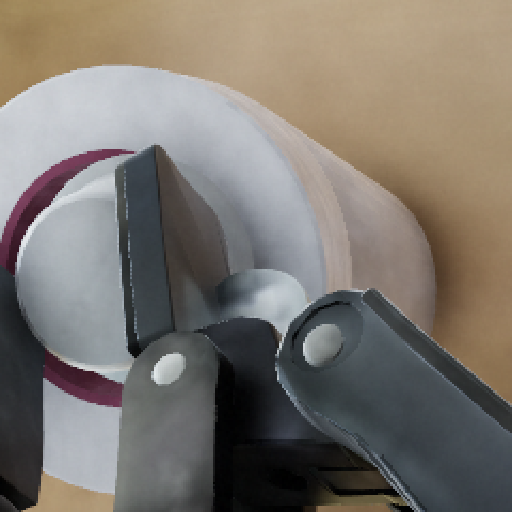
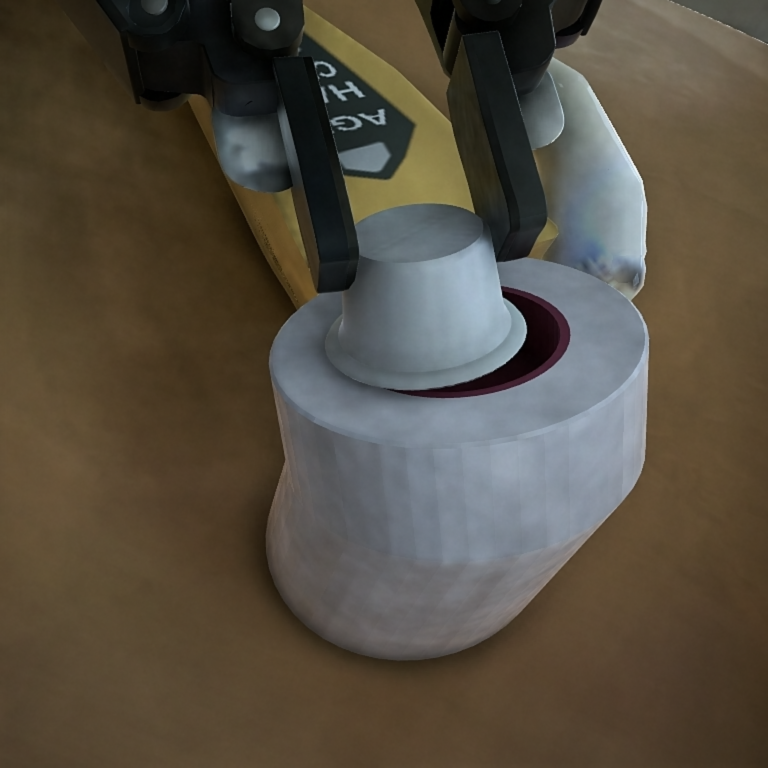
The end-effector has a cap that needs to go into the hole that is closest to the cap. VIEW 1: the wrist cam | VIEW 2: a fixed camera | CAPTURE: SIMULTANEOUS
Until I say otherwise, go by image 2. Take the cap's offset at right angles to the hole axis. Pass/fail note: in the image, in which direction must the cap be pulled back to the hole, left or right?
Right
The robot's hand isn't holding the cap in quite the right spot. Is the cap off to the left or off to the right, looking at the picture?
It's off to the left.
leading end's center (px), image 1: [141, 268]
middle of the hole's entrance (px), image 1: [112, 277]
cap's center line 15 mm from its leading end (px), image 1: [111, 276]
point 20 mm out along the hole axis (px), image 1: [67, 290]
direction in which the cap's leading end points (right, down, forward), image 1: [0.38, 0.08, 0.92]
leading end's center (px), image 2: [425, 336]
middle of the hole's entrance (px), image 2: [455, 336]
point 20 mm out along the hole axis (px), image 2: [448, 242]
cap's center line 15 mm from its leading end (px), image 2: [418, 267]
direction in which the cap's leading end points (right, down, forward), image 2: [0.11, 0.84, 0.53]
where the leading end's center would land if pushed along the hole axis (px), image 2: [425, 340]
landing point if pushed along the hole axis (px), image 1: [142, 268]
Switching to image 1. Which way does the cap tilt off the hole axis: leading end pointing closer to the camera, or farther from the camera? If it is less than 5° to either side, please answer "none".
none
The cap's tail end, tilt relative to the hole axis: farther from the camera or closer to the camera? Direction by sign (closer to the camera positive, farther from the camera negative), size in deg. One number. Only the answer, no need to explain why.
1
